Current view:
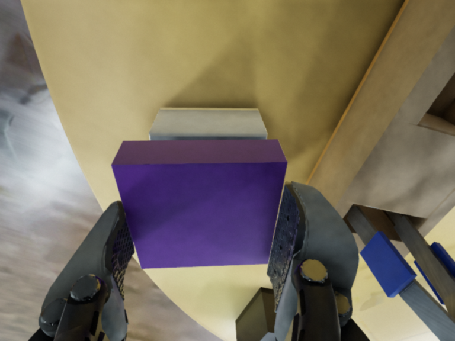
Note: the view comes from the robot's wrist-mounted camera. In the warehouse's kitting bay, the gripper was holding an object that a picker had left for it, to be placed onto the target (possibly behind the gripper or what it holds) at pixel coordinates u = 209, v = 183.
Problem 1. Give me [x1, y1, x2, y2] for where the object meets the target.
[80, 40, 340, 300]
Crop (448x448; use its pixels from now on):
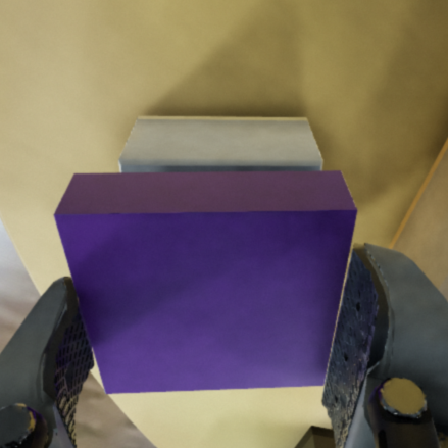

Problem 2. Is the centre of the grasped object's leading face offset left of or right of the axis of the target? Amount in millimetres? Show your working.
Leading end at [213, 270], target at [222, 246]
Gap along the axis ≈ 12.9 mm
Pushed straight on, it lands at [214, 244]
Its miss has a component of 8.0 px left
Scale that way ≈ 3.2 px/mm
Offset = 8.0 / 3.2 = 2.5 mm
Final answer: Left, 2.5 mm

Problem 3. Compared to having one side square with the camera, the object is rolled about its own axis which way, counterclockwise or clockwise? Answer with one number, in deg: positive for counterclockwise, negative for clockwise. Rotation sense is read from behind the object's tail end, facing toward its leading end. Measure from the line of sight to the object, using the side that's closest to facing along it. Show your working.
Across its leading end, its midline runs from [97, 272] to [326, 267]
Square to the camera, that would run from [97, 269] to [325, 271]
So it's rolled about 2° counterclockwise
Final answer: 2

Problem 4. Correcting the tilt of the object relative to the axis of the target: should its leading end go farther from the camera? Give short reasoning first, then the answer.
If it were straight, the object would be seen about 39° from end-on
It's seen about 42° from end-on
Its tail end leans 42 - 39 = 3° farther from the camera, so its leading end points closer to the camera
Final answer: Yes

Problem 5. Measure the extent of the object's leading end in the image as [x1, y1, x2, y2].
[73, 170, 341, 347]

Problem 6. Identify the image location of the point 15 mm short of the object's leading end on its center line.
[213, 308]

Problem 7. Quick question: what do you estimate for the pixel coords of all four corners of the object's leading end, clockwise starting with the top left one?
[73, 172], [341, 170], [314, 340], [115, 347]

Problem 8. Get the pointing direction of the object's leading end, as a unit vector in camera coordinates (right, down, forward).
[-0.06, -0.60, 0.80]

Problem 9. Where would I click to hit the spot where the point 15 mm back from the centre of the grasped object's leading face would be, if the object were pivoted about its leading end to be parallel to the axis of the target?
[212, 306]
